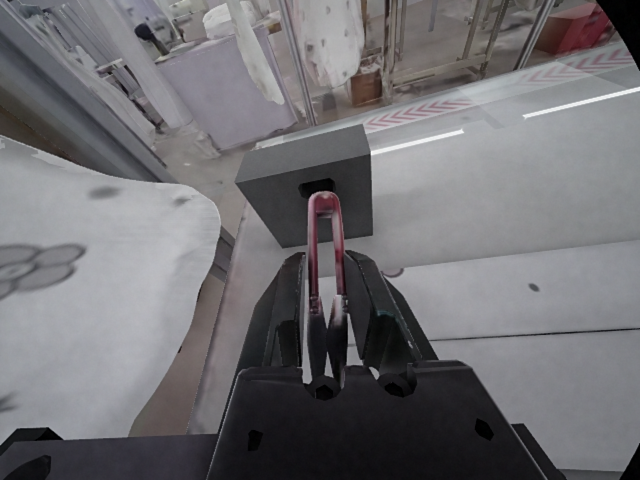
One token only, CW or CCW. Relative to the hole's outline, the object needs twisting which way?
CCW
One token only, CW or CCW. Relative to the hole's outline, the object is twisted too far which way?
CW
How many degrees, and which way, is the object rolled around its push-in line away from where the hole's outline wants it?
13° clockwise.
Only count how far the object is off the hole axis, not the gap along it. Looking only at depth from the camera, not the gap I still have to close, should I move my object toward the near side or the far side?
Toward the far side.
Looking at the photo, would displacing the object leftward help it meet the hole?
Yes
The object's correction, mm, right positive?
-4 mm
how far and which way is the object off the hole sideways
4 mm right
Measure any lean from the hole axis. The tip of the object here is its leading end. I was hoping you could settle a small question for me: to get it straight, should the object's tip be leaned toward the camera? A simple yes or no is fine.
No
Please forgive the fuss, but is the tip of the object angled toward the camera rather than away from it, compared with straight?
Yes
